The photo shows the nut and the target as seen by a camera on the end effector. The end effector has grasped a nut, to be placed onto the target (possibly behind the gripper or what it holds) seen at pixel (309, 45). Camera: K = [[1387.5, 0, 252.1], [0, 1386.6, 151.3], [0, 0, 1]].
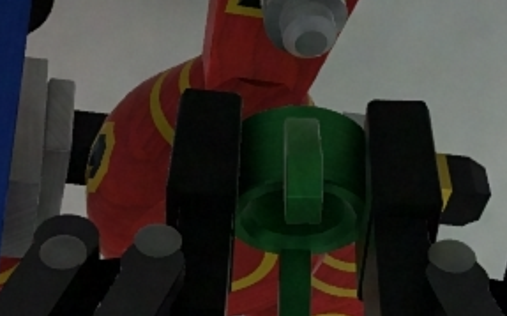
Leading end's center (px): (297, 145)
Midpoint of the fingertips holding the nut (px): (298, 156)
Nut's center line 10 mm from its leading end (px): (298, 212)
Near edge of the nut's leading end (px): (290, 102)
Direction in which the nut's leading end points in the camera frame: [0.02, -0.82, 0.57]
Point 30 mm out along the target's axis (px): (334, 219)
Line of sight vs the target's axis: 41°
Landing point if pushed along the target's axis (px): (290, 87)
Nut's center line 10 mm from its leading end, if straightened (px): (305, 203)
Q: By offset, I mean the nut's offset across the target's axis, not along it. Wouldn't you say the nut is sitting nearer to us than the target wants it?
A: No
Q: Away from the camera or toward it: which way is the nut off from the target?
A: away
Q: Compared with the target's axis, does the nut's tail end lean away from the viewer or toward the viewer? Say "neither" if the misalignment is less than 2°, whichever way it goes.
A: Away
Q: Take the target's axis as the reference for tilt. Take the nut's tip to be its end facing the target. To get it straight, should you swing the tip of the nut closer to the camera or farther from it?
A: farther
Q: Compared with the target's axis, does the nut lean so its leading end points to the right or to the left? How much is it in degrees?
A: 6° right
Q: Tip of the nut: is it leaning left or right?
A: Right.
